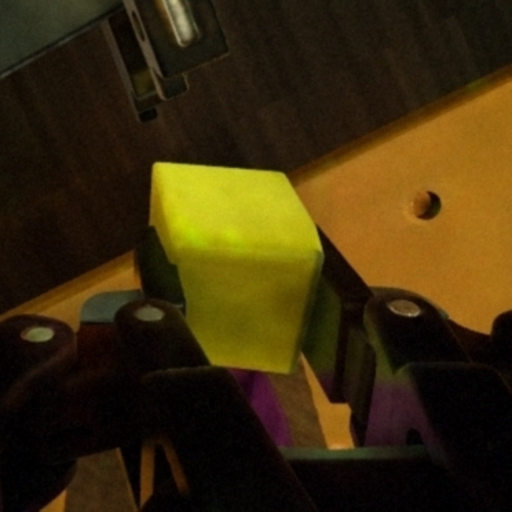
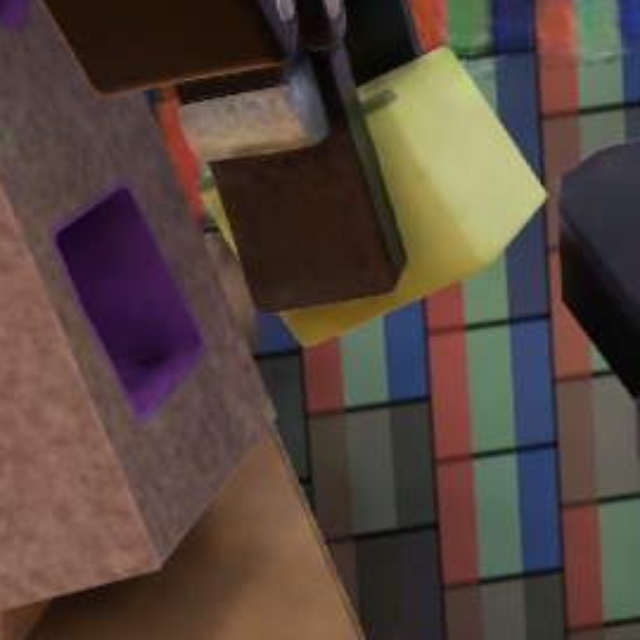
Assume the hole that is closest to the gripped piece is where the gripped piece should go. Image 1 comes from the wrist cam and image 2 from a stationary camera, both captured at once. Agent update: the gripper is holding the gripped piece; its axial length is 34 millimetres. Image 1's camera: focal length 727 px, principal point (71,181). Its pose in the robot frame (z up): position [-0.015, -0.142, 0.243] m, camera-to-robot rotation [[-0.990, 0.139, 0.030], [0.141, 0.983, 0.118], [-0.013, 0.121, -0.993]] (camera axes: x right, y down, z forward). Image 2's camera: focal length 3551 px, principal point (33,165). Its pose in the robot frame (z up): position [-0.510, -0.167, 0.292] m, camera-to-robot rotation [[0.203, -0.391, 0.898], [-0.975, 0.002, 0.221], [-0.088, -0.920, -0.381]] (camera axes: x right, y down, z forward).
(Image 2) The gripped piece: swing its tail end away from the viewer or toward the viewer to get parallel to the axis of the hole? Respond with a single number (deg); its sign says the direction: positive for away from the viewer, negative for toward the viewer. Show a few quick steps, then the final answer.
If it were straight, the gripped piece would be seen about 67° from end-on
It's seen about 64° from end-on
Its tail end leans 67 - 64 = 3° toward the viewer, so its leading end points away from the viewer
=> +3
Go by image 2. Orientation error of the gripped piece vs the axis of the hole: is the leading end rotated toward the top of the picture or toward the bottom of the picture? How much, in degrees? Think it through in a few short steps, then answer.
Leading end at (275,236)
30 mm back along its center line: (447,156)
If it were straight, that would be at (461,180)
The difference has a component of 26.9 px toward the top of the picture
At about 6.99 px/mm, that's 26.9 / 6.99 = 3.8 mm
Its tail end leans asin(3.8 / 30) = 7° that way, so its leading end points toward the bottom of the picture
=> Down, 7°
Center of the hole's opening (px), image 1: (208,398)
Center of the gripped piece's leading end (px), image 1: (215,322)
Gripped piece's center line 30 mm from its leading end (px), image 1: (229,220)
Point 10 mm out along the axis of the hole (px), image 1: (211,367)
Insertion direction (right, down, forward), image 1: [0.03, 0.89, 0.46]
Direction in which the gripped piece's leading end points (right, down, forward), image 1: [0.01, 0.82, 0.58]
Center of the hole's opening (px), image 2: (130,292)
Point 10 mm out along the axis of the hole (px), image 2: (189,275)
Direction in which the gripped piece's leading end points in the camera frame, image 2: [-0.79, 0.39, 0.48]
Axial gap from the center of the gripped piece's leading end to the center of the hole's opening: 25.3 mm
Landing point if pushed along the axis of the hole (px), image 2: (126,281)
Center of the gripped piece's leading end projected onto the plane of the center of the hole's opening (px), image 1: (208,404)
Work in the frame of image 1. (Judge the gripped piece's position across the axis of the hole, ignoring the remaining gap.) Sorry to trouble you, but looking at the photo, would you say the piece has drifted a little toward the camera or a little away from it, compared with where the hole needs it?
toward
